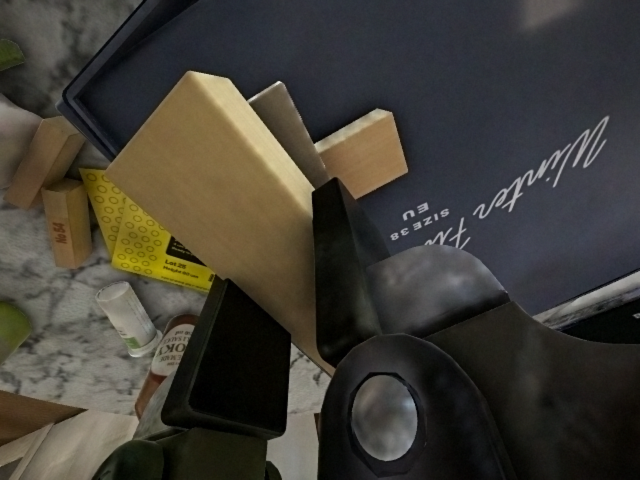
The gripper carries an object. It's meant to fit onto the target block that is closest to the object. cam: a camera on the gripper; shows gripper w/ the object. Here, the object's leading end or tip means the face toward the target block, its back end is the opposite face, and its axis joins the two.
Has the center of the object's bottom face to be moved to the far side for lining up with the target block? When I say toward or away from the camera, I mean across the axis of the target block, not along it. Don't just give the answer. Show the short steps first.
Leading end at (301, 247), target block at (325, 219)
Gap along the axis ≈ 14.4 mm
Pushed straight on, it lands at (296, 220)
Its miss has a component of 6.7 px to the near side
Scale that way ≈ 2.77 px/mm
Offset = 6.7 / 2.77 = 2.4 mm
Answer: Yes

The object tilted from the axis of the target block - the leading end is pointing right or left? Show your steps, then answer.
Leading end at (301, 247)
10 mm back along its center line: (296, 269)
If it were straight, that would be at (306, 271)
The difference has a component of 9.2 px left
At about 4.36 px/mm, that's 9.2 / 4.36 = 2.1 mm
Its back end leans asin(2.1 / 10) = 12° that way, so its leading end points right
Answer: Right

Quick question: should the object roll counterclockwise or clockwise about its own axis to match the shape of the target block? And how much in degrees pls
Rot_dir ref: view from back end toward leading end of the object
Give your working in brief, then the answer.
Across its leading end, its midline runs from (188, 120) to (376, 329)
Matched to the target block, that would run from (211, 100) to (357, 336)
So it's rolled about 10° counterclockwise
Answer: Clockwise, 10 deg

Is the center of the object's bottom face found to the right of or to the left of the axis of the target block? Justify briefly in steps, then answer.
Leading end at (301, 247), target block at (325, 219)
Gap along the axis ≈ 14.4 mm
Pushed straight on, it lands at (296, 220)
Its miss has a component of 27.7 px left
Scale that way ≈ 3.17 px/mm
Offset = 27.7 / 3.17 = 8.7 mm
Answer: Left

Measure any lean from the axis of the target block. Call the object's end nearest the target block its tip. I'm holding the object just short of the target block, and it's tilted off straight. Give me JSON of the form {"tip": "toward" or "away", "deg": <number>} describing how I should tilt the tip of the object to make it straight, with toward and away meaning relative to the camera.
{"tip": "toward", "deg": 7}

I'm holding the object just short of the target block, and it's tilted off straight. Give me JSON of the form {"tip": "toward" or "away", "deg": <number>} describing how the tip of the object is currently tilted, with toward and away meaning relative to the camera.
{"tip": "away", "deg": 7}

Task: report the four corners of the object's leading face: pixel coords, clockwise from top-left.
(228, 76), (412, 314), (343, 343), (154, 157)

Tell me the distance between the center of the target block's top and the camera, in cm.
7.9 cm

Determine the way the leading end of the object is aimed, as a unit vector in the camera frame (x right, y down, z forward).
[0.07, -0.49, 0.87]

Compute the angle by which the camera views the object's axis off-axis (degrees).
32 deg
